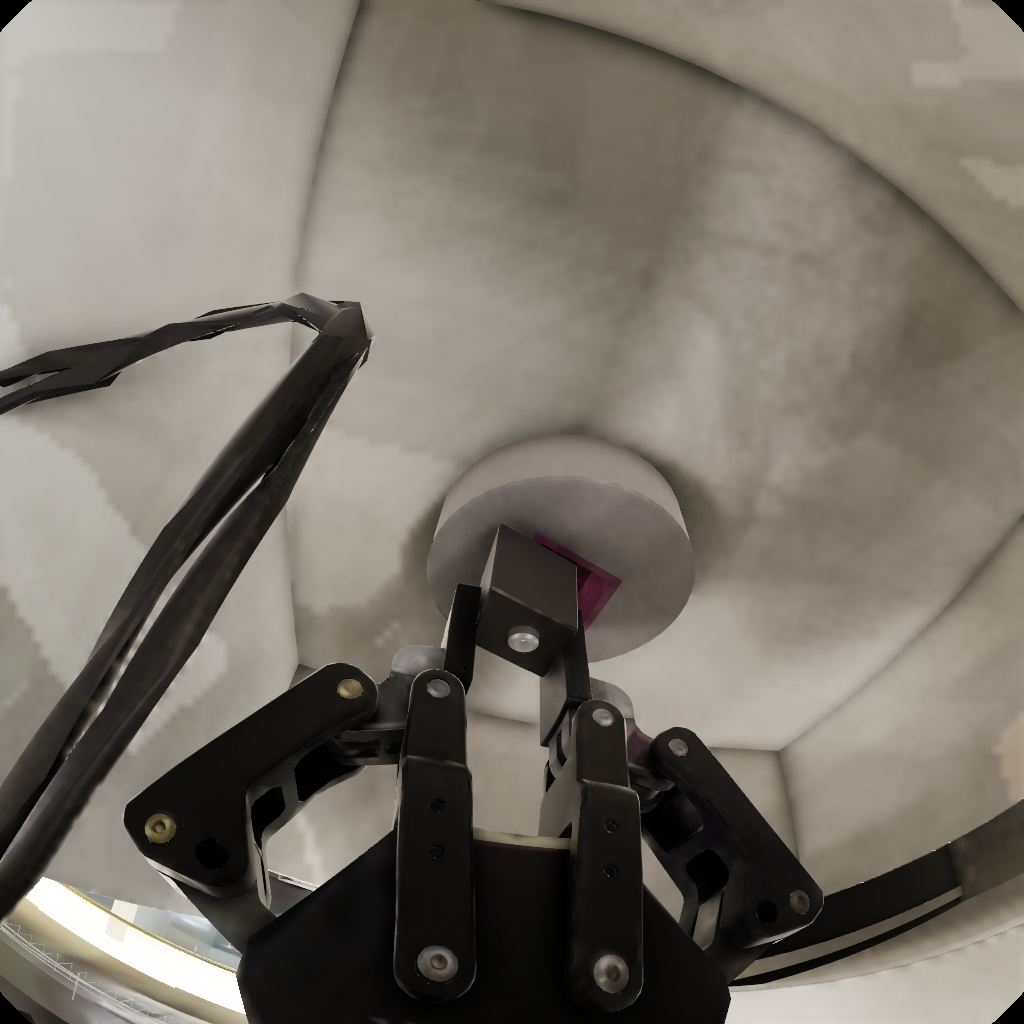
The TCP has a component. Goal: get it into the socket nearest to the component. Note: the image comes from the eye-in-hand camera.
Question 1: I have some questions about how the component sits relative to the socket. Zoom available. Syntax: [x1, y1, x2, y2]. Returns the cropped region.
[420, 410, 720, 710]
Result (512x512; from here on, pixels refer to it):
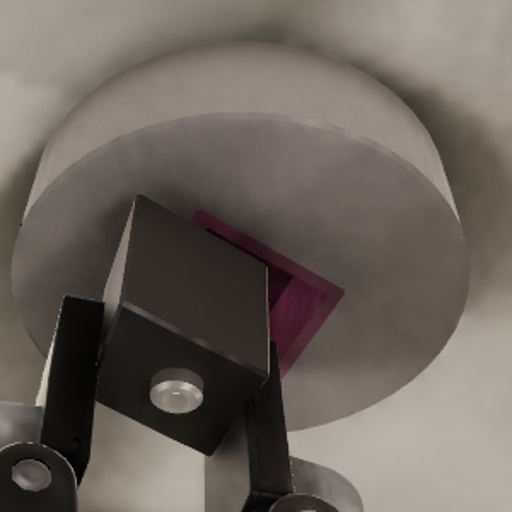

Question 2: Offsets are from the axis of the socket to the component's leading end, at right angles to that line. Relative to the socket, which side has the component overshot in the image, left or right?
Left

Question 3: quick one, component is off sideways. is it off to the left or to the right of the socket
to the left
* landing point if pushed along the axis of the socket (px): (181,260)
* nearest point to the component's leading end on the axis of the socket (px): (240,325)
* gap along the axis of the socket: 4.2 mm
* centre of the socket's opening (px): (240,308)

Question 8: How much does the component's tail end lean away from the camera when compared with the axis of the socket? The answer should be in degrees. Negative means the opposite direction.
-0.8

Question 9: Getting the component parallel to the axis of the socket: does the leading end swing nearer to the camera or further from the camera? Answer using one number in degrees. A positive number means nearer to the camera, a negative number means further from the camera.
0.8
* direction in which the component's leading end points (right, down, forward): [0.08, -0.60, 0.79]
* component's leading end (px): (180,277)

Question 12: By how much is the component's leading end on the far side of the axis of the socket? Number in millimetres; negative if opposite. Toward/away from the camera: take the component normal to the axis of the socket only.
-11.9
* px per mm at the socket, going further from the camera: 3.6
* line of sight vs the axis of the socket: 47.1°
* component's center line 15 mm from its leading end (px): (174,341)
